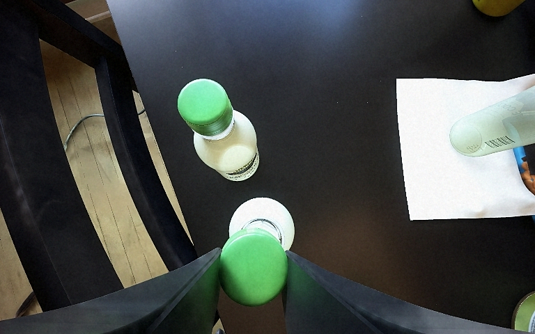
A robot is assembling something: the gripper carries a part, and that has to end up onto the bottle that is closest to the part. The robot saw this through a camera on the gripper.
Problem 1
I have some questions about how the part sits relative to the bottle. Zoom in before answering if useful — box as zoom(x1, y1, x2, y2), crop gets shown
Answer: zoom(210, 200, 310, 300)
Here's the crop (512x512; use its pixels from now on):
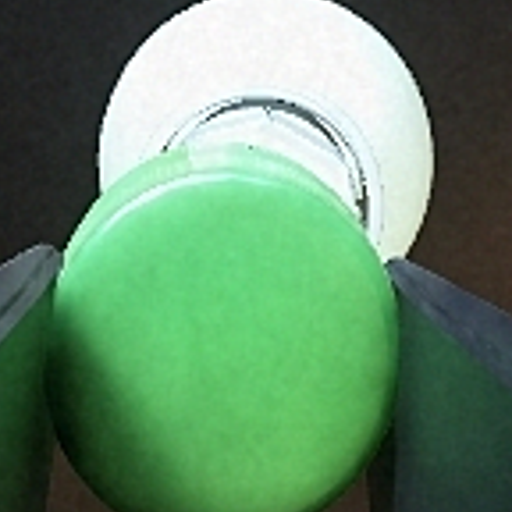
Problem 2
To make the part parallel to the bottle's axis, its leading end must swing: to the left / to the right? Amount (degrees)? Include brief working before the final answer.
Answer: Leading end at (218, 302)
10 mm back along its center line: (222, 333)
If it were straight, that would be at (211, 332)
The difference has a component of 11.3 px to the right
At about 13.71 px/mm, that's 11.3 / 13.71 = 0.8 mm
Its back end leans asin(0.8 / 10) = 5° that way, so its leading end points to the left
=> right, 5°
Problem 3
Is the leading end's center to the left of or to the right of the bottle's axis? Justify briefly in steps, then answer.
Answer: Leading end at (218, 302), bottle at (252, 233)
Gap along the axis ≈ 11.1 mm
Pushed straight on, it lands at (224, 276)
Its miss has a component of 27.5 px to the left
Scale that way ≈ 11.14 px/mm
Offset = 27.5 / 11.14 = 2.5 mm
=> left
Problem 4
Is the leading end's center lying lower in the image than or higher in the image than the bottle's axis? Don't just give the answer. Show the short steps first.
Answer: Leading end at (218, 302), bottle at (252, 233)
Gap along the axis ≈ 11.1 mm
Pushed straight on, it lands at (224, 276)
Its miss has a component of 42.7 px toward the bottom of the picture
Scale that way ≈ 11.58 px/mm
Offset = 42.7 / 11.58 = 3.7 mm
=> lower
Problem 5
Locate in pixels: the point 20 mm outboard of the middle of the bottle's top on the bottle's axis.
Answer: (245, 276)
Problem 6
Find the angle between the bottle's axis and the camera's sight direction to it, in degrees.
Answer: 9°
